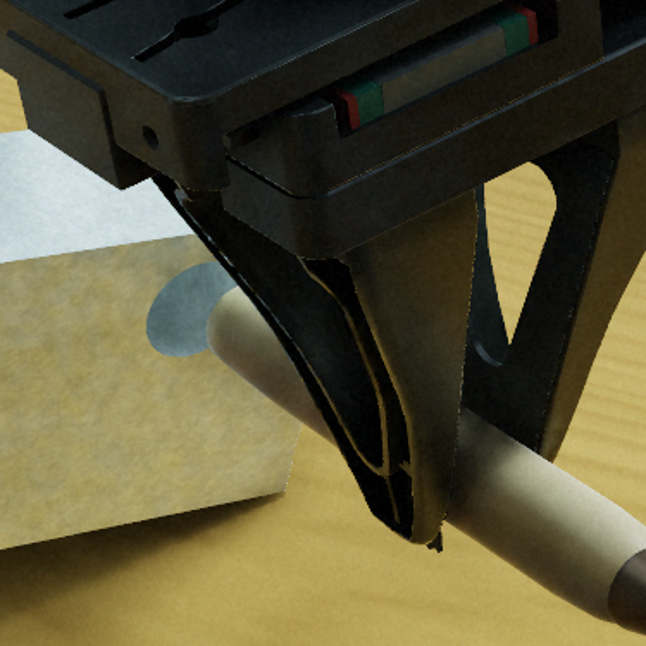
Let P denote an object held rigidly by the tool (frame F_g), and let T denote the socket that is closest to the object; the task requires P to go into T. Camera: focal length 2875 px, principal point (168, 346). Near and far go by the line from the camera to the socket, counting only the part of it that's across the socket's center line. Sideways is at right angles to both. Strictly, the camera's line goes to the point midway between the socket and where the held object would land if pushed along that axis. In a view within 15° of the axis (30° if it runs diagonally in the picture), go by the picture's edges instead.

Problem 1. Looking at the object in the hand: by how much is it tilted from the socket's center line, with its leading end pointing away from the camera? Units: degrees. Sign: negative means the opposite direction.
6.9
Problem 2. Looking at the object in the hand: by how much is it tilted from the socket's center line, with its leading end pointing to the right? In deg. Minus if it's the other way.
-10.0
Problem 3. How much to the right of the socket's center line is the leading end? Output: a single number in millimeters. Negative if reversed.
3.7
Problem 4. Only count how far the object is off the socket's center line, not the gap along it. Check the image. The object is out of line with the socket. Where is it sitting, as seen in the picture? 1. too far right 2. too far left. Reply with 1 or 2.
1
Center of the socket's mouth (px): (196, 309)
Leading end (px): (233, 318)
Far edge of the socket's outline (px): (222, 338)
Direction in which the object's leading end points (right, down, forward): [-0.54, -0.38, 0.75]
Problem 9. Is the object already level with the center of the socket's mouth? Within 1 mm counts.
No
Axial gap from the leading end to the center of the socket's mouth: 5.2 mm
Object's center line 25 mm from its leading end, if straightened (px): (311, 406)
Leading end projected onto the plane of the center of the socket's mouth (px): (218, 300)
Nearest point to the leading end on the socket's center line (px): (211, 327)
